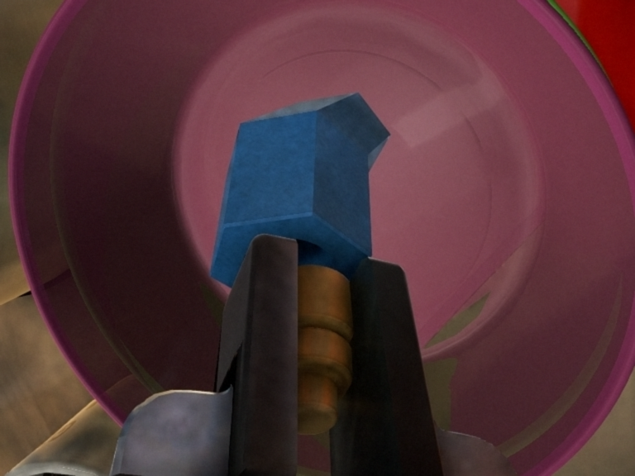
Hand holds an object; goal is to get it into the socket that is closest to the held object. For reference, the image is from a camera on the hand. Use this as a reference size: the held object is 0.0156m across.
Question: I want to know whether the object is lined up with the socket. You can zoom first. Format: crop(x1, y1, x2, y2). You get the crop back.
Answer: crop(170, 116, 530, 476)
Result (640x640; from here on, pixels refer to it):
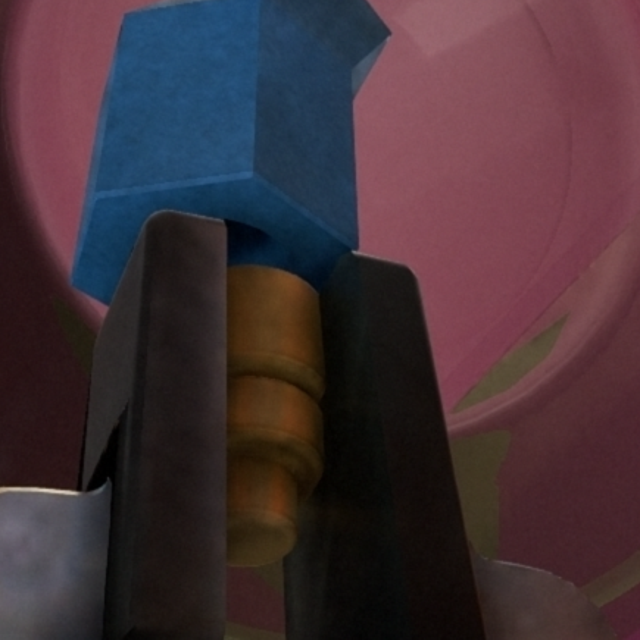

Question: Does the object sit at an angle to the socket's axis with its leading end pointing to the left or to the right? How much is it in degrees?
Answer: Left, 1°

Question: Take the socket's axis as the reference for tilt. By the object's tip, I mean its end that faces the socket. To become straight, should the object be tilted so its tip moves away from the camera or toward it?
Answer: It should be tilted so its tip moves toward the camera.

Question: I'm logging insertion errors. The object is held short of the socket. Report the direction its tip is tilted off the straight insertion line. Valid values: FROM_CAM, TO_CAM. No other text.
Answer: FROM_CAM

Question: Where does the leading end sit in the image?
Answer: (247, 317)

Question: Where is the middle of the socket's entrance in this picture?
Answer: (210, 269)

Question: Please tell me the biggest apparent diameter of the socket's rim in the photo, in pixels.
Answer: 163 px

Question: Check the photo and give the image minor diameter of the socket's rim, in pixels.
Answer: 98 px

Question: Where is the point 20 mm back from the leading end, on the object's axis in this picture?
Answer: (246, 498)

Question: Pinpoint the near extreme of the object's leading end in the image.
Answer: (251, 261)

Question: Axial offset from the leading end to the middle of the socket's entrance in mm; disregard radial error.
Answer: 5.5 mm

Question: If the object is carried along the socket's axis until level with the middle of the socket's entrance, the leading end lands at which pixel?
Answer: (249, 271)
